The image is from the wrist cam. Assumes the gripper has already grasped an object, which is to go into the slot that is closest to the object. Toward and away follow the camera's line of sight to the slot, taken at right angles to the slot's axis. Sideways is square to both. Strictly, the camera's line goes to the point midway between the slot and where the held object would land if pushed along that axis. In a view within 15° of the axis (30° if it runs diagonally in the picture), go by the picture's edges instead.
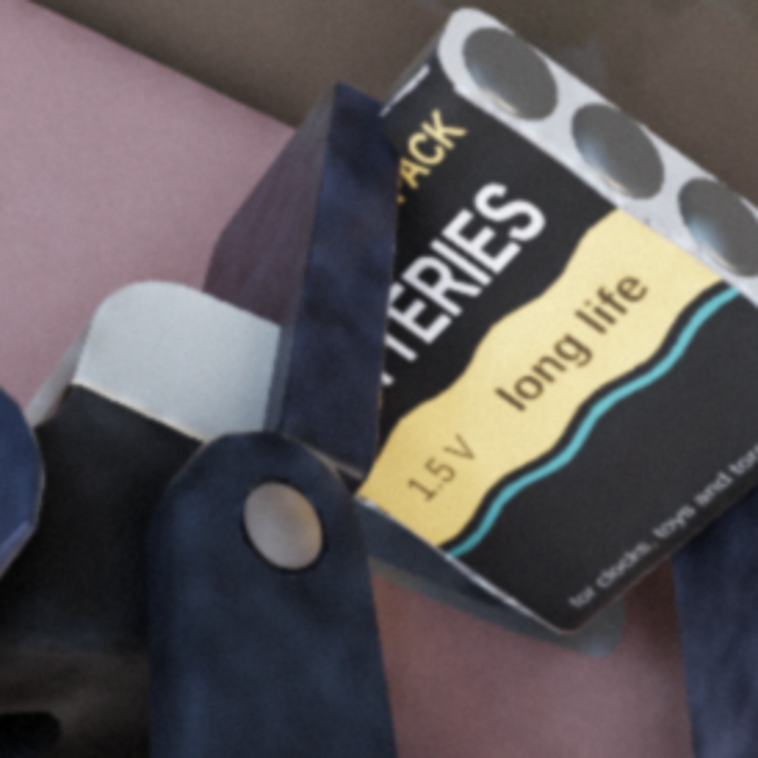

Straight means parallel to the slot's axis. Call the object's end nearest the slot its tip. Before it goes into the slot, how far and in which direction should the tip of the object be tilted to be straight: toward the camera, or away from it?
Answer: 2.4° away from the camera
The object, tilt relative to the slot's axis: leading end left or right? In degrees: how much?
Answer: 0.6° left
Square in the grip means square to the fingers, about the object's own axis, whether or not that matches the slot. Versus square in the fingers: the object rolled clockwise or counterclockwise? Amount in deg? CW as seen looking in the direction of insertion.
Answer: 9.5° clockwise
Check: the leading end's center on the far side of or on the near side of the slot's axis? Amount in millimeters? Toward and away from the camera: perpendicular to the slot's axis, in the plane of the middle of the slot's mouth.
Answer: 1.7 mm to the far side
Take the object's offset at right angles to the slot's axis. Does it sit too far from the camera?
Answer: Yes.
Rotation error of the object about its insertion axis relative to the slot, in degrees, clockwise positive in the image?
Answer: +11.6
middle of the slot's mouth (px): (369, 489)
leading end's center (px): (390, 467)
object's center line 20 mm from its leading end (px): (513, 346)
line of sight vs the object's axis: 44.6°
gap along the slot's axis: 1.9 mm
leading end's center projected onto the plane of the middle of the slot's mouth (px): (379, 478)
